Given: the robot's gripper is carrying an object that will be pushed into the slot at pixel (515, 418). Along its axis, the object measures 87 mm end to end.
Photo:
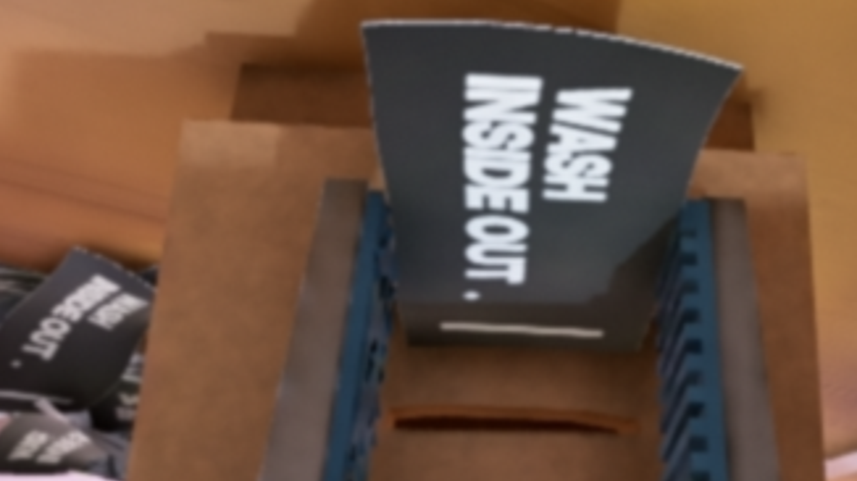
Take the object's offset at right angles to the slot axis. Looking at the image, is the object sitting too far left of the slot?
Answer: No

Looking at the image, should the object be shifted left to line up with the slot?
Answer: Yes

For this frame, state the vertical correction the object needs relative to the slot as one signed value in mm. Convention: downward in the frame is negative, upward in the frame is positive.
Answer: -12 mm

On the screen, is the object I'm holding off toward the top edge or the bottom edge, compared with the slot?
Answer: top

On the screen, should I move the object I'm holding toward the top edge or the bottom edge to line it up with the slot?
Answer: bottom

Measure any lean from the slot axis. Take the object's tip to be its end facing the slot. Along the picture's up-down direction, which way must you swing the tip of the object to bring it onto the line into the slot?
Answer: Upward

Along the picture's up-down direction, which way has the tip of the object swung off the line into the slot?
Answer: Downward

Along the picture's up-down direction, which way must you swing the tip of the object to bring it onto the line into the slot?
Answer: Upward

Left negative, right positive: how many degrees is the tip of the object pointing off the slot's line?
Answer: 2°

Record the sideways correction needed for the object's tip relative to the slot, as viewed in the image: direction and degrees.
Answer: Left, 2°
